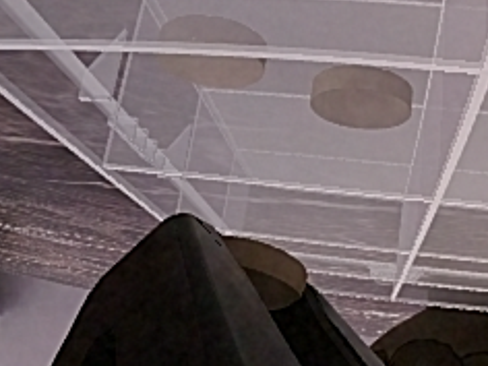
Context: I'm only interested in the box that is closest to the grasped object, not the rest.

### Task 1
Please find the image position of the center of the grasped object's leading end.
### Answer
[252, 249]
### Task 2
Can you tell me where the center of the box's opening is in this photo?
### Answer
[278, 216]
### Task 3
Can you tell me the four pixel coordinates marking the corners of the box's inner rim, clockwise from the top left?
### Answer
[106, 168], [431, 202], [410, 253], [174, 225]
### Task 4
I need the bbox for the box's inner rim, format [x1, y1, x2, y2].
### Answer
[106, 168, 431, 253]
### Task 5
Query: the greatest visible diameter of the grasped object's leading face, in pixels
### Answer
117 px
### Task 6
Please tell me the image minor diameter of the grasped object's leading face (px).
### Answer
45 px
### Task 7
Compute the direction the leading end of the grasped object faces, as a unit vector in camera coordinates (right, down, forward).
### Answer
[0.28, -0.85, 0.45]
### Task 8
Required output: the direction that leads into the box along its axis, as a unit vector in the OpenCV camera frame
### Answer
[0.18, -0.95, 0.26]
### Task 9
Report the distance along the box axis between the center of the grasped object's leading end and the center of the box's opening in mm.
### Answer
4.4 mm
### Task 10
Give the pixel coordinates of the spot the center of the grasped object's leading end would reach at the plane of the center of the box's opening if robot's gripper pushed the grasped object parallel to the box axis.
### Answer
[259, 208]
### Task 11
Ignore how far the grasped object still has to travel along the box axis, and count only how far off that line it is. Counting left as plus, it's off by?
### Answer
2.1 mm
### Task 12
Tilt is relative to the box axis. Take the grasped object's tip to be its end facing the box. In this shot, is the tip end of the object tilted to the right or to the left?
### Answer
It's tilted to the right.
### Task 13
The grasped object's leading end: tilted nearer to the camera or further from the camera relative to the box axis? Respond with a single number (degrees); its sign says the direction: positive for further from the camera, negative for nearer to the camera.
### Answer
13
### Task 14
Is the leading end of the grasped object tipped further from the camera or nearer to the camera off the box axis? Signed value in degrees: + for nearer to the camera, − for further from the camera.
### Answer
-13
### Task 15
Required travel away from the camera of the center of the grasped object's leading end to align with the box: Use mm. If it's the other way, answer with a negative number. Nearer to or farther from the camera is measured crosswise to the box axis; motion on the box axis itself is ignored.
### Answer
2.7
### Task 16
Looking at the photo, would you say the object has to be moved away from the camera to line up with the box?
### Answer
Yes
